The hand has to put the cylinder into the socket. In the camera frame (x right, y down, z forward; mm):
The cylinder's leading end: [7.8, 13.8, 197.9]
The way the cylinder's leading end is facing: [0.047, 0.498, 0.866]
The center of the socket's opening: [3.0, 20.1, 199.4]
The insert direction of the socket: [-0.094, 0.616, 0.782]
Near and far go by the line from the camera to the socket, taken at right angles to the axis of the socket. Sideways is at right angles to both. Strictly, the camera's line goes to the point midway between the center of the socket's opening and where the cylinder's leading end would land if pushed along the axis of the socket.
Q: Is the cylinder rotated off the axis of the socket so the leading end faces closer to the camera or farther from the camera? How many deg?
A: farther, 10°
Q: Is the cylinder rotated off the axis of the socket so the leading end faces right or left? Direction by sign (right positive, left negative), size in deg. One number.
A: 6
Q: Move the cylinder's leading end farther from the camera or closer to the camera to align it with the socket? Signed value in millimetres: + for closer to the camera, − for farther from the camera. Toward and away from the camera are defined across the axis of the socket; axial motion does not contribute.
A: 5
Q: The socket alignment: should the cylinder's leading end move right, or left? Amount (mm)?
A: left, 3 mm
